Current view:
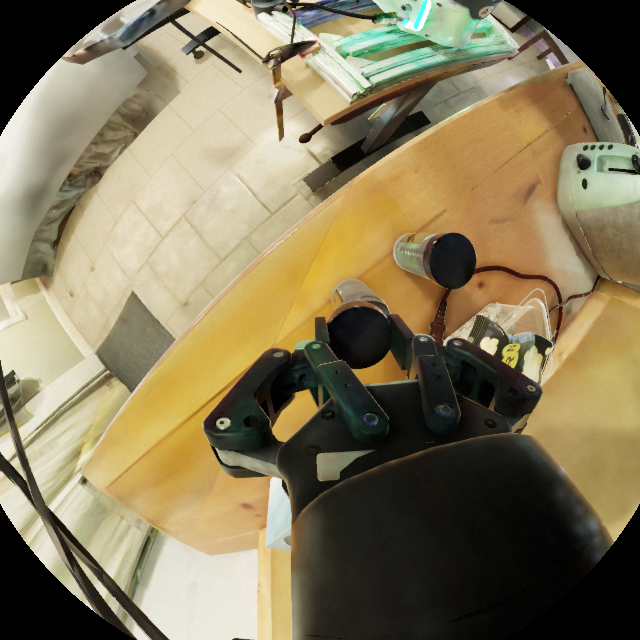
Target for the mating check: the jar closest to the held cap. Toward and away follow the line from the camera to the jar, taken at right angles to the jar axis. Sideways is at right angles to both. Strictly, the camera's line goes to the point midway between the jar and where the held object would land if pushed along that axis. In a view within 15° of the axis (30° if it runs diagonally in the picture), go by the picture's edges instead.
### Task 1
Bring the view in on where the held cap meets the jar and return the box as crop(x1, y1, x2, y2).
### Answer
crop(300, 270, 420, 390)
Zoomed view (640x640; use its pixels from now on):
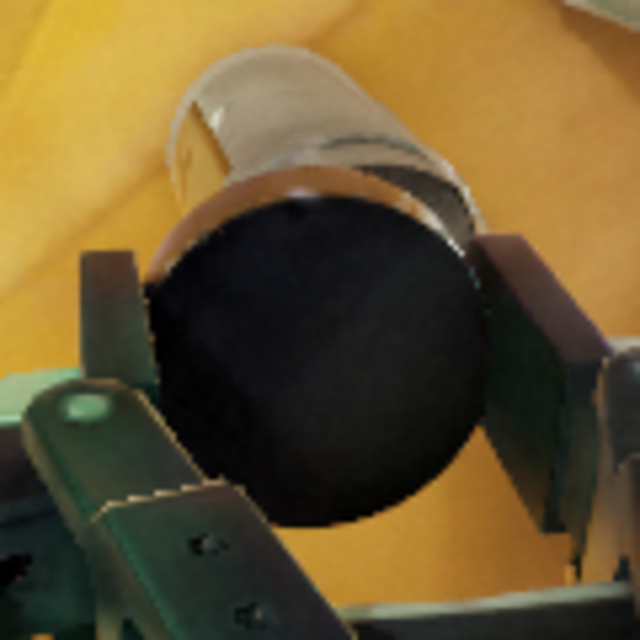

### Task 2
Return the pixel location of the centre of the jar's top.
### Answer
[361, 280]

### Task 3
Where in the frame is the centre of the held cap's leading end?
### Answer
[305, 331]

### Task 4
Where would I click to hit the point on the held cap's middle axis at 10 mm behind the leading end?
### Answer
[315, 363]

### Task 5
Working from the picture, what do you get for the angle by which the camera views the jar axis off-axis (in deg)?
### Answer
24

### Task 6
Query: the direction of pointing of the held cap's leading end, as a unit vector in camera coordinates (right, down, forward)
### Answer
[0.01, -0.35, 0.94]

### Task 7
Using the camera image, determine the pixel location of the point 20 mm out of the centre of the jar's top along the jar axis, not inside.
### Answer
[394, 331]

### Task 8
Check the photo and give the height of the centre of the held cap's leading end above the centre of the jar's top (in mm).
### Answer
22

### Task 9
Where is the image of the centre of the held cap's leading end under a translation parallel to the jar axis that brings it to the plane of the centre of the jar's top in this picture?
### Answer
[277, 275]

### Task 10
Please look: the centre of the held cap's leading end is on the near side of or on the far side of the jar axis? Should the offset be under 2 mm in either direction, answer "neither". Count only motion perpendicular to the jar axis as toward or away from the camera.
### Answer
near side
